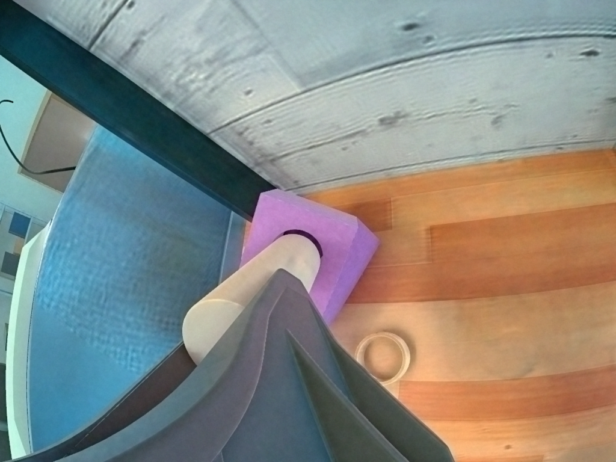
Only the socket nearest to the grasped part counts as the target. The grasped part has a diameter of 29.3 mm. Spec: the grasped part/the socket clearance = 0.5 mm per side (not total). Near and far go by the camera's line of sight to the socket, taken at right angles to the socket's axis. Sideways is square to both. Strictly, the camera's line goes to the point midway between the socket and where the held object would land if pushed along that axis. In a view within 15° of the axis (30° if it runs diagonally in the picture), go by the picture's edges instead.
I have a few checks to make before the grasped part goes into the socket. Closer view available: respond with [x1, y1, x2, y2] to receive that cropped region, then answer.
[240, 210, 340, 310]
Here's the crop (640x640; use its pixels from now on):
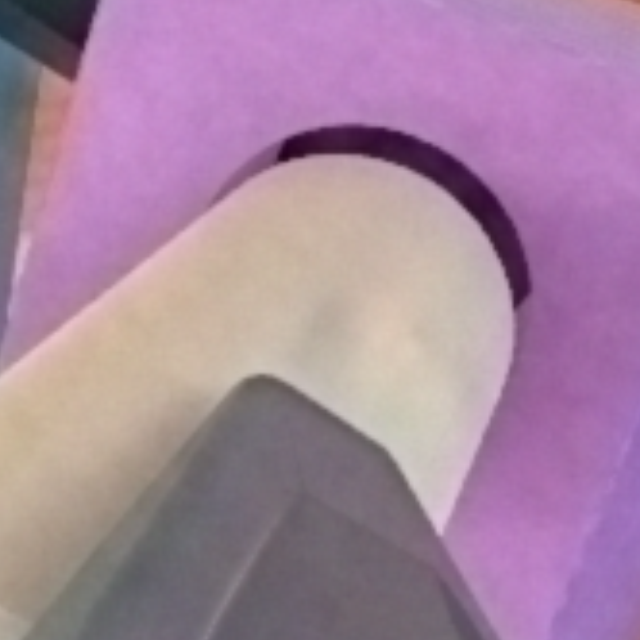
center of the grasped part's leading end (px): (346, 319)
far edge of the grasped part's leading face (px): (264, 451)
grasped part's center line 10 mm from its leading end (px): (321, 352)
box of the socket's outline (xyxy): [189, 125, 530, 457]
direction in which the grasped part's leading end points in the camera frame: [0.16, -0.18, 0.97]
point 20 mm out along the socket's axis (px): (312, 369)
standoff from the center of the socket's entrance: 2.0 mm
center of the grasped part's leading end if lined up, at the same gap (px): (353, 302)
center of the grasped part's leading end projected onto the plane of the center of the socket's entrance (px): (350, 312)

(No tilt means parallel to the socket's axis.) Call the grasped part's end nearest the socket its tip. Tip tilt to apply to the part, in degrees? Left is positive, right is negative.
+2°

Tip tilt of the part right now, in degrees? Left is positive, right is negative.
-2°

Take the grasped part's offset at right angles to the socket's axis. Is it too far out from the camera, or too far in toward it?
Too far out from the camera, 1.7 mm.

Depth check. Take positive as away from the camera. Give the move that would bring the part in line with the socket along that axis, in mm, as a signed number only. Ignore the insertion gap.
-1.7
